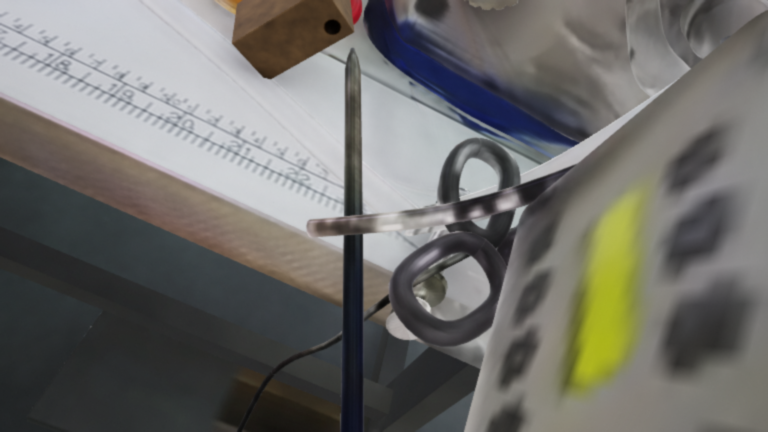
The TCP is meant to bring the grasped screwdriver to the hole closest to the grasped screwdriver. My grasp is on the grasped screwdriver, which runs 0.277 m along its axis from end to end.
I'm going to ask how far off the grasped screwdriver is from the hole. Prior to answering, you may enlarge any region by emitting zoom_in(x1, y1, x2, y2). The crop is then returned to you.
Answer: zoom_in(300, 20, 420, 140)
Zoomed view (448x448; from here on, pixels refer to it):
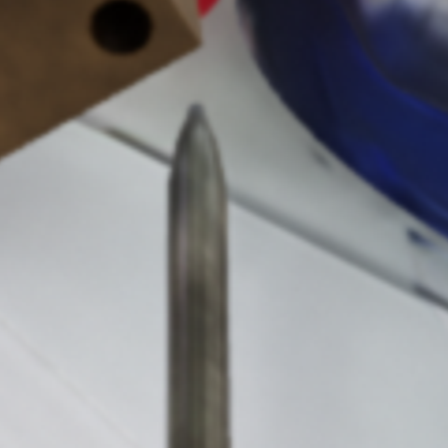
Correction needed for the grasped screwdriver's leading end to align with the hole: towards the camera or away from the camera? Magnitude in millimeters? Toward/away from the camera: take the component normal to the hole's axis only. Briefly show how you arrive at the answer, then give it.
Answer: Leading end at [196, 107], hole at [121, 27]
Gap along the axis ≈ 21.3 mm
Pushed straight in, it lands at [184, 1]
Its miss has a component of 20.3 px towards the camera
Scale that way ≈ 7.81 px/mm
Offset = 20.3 / 7.81 = 2.6 mm
Final answer: away, 2.6 mm
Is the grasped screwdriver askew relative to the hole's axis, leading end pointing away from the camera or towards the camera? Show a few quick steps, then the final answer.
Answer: Leading end at [196, 107]
30 mm back along its center line: [193, 317]
If it were straight, that would be at [216, 280]
The difference has a component of 37.5 px away from the camera
At about 7.86 px/mm, that's 37.5 / 7.86 = 4.8 mm
Its back end leans asin(4.8 / 30) = 9° that way, so its leading end points towards the camera
Final answer: towards
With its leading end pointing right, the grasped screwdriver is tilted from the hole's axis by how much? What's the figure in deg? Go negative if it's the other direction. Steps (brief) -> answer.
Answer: Leading end at [196, 107]
30 mm back along its center line: [193, 317]
If it were straight, that would be at [216, 280]
The difference has a component of 26.3 px left
At about 9.86 px/mm, that's 26.3 / 9.86 = 2.7 mm
Its back end leans asin(2.7 / 30) = 5° that way, so its leading end points right
Final answer: +5
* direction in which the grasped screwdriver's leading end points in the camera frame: [-0.02, -0.87, 0.48]
